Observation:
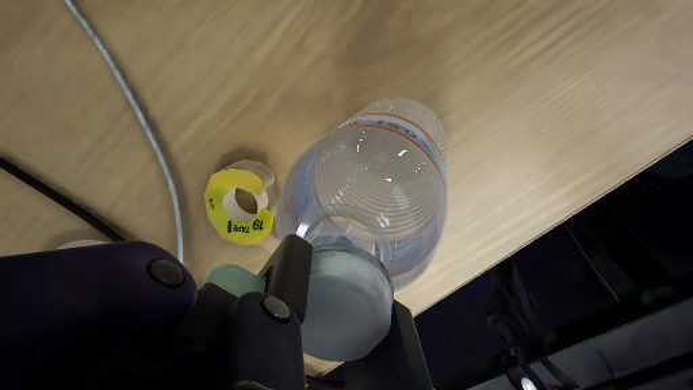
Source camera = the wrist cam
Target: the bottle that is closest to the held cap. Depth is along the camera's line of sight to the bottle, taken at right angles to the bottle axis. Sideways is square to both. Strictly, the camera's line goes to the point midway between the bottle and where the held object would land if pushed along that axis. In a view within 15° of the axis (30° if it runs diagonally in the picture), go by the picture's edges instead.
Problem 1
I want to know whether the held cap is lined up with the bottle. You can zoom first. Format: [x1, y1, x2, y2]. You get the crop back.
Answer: [220, 180, 430, 390]
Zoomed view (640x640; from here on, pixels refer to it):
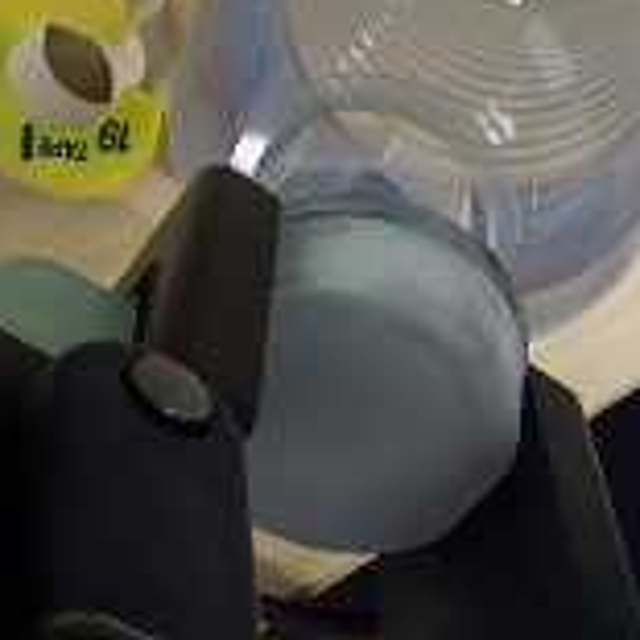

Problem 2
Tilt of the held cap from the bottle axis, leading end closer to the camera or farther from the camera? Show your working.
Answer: Leading end at (359, 332)
10 mm back along its center line: (345, 411)
If it were straight, that would be at (332, 392)
The difference has a component of 12.3 px farther from the camera
At about 10.78 px/mm, that's 12.3 / 10.78 = 1.1 mm
Its tail end leans asin(1.1 / 10) = 6° that way, so its leading end points closer to the camera
So: closer

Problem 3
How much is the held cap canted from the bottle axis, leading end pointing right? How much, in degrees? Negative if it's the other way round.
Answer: -9

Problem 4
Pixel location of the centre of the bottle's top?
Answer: (343, 265)

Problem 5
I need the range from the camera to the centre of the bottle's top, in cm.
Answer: 13.8 cm

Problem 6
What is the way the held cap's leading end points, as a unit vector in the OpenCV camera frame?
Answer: [0.09, -0.45, 0.89]

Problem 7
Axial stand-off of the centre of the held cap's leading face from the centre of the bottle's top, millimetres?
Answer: 12.2 mm

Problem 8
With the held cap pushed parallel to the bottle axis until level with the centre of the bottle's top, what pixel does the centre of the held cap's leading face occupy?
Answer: (387, 271)

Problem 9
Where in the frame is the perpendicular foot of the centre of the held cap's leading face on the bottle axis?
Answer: (311, 326)
